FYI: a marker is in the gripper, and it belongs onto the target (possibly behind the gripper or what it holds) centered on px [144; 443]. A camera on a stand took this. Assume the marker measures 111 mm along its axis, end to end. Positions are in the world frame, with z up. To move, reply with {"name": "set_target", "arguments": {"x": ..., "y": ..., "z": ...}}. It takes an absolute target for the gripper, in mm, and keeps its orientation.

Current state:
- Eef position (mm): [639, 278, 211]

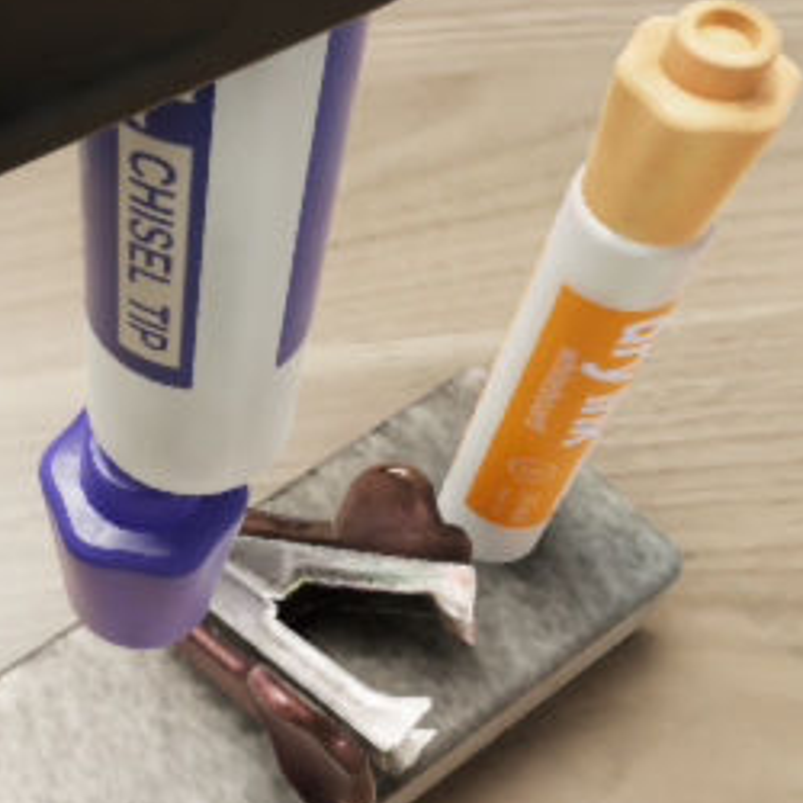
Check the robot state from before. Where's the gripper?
[639, 278, 211]
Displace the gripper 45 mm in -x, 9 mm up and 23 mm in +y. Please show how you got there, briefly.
Now at [639, 278, 211]
Move by [-45, 23, 9]
x: 639 - 45 = 594
y: 278 + 23 = 301
z: 211 + 9 = 220
=> {"name": "set_target", "arguments": {"x": 594, "y": 301, "z": 220}}
